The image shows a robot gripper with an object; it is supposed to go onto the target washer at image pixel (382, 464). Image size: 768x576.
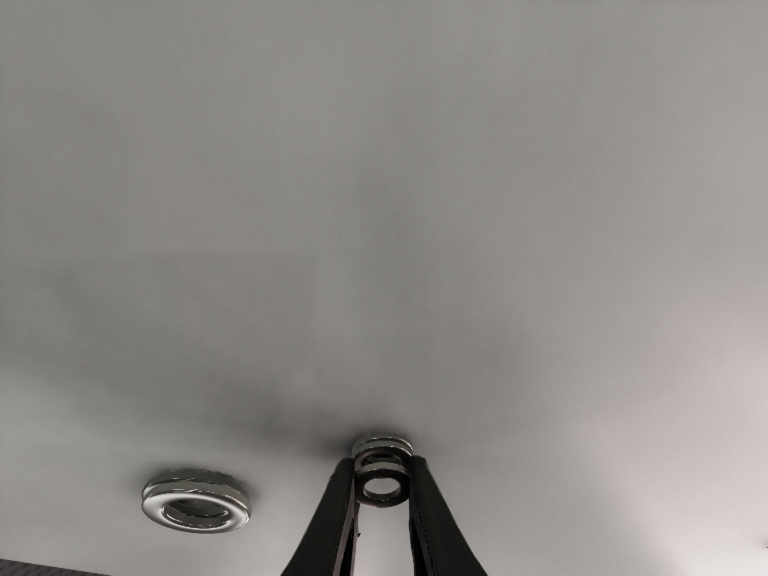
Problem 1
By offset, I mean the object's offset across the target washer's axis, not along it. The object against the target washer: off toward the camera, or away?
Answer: away
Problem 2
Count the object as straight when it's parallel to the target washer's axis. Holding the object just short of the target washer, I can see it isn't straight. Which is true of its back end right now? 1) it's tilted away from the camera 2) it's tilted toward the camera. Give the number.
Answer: 2
